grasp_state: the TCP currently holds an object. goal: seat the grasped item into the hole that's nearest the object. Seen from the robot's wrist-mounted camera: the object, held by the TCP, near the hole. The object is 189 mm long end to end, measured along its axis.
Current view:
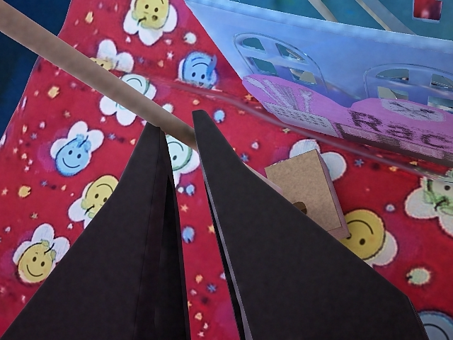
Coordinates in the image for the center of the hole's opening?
[298, 210]

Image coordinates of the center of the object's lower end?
[277, 193]

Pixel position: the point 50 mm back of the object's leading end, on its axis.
[241, 169]

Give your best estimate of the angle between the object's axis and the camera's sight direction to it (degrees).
17°

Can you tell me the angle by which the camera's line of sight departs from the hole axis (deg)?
18°

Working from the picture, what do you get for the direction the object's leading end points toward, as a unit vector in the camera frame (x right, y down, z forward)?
[0.35, 0.21, 0.91]

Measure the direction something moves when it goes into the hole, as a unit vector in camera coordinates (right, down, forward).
[0.37, 0.28, 0.88]

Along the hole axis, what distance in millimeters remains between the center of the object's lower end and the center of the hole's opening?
24.0 mm

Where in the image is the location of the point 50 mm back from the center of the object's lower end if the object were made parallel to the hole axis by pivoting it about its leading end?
[238, 158]

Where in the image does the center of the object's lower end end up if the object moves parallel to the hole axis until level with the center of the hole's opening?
[291, 204]

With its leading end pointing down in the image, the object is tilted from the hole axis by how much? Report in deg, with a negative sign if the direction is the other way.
-5

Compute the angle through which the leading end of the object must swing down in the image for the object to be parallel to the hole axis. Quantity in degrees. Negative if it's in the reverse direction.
5

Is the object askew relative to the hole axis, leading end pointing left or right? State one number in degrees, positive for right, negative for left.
-1

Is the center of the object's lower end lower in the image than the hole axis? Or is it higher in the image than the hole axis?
Higher

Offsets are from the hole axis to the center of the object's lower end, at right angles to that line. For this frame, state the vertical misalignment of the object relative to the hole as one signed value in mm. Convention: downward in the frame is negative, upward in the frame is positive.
+2.9 mm
